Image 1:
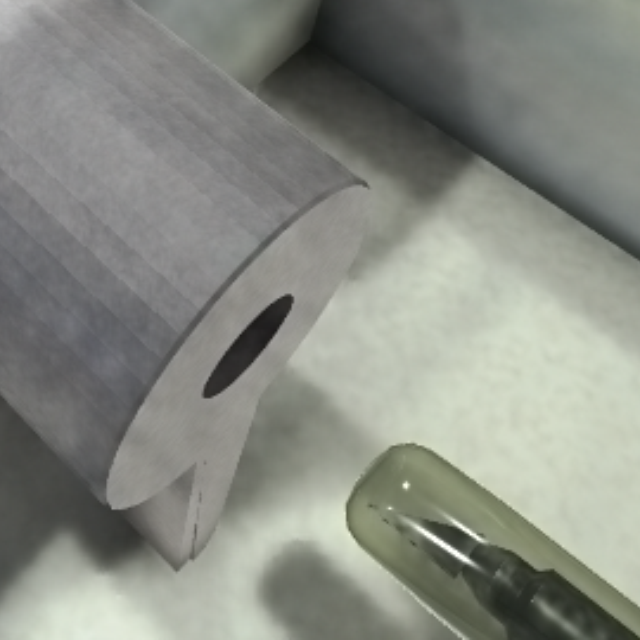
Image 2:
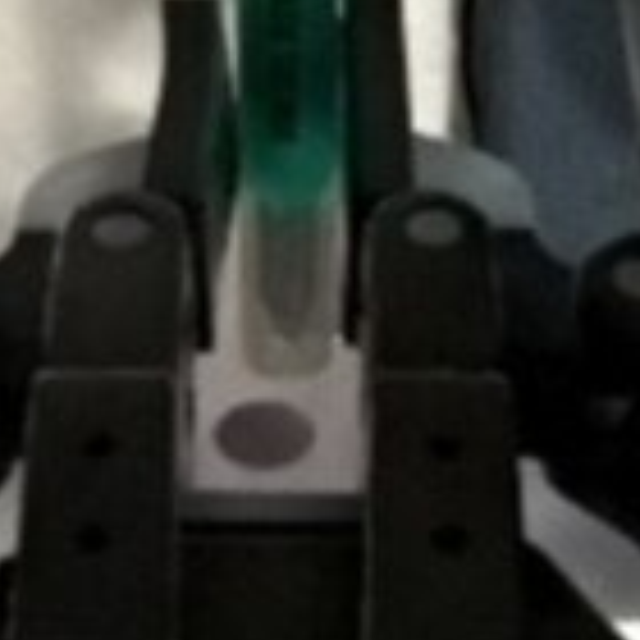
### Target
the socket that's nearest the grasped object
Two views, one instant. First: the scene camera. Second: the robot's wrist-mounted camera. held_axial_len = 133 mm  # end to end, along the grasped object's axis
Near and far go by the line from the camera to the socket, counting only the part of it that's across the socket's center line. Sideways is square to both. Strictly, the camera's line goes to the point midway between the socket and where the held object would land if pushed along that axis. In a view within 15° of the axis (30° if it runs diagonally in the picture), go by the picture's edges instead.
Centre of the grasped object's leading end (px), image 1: (366, 472)
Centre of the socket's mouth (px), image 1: (249, 346)
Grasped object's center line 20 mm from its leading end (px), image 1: (536, 611)
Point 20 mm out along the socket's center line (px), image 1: (387, 470)
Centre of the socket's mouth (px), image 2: (264, 434)
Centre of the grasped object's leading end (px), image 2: (287, 370)
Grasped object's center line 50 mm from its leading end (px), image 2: (288, 141)
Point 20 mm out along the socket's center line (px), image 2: (262, 348)
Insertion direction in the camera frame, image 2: [0.00, 0.65, 0.76]
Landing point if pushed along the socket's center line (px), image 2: (287, 451)
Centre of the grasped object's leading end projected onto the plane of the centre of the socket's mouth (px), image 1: (233, 350)

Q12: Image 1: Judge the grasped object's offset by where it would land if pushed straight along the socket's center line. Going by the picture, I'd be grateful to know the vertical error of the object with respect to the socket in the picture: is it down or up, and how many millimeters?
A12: Down, 2 mm

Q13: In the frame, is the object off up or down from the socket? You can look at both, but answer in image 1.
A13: down

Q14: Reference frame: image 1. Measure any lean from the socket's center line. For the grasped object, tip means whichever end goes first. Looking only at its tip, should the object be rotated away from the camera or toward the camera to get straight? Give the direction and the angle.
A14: Toward the camera, 7°

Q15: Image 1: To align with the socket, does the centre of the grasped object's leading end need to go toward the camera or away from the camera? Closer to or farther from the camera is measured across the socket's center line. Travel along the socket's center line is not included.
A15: Away

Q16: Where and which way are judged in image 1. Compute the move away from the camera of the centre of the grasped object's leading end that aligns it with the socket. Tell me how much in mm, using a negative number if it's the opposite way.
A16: 5

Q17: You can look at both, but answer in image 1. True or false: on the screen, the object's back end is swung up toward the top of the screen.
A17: True
